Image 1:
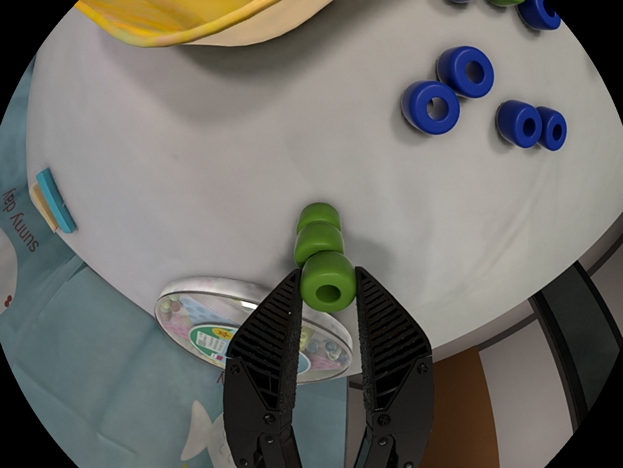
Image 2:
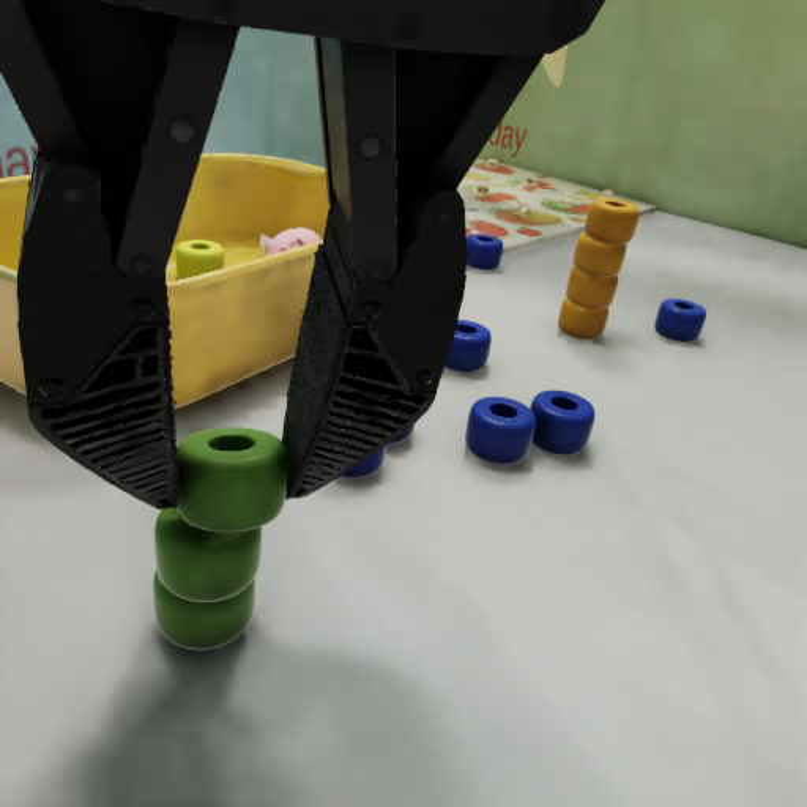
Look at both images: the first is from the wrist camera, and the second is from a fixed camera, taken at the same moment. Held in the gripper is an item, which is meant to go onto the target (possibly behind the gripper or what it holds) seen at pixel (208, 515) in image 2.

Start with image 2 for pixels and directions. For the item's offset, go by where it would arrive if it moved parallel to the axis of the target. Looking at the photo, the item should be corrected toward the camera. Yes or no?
No
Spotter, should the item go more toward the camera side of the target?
No
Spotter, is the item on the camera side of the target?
Yes
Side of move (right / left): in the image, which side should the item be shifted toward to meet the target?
Left
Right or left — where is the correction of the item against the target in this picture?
Left
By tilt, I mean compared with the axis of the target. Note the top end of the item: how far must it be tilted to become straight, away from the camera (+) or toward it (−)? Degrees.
-12°
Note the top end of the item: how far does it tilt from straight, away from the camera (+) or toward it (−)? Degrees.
12°
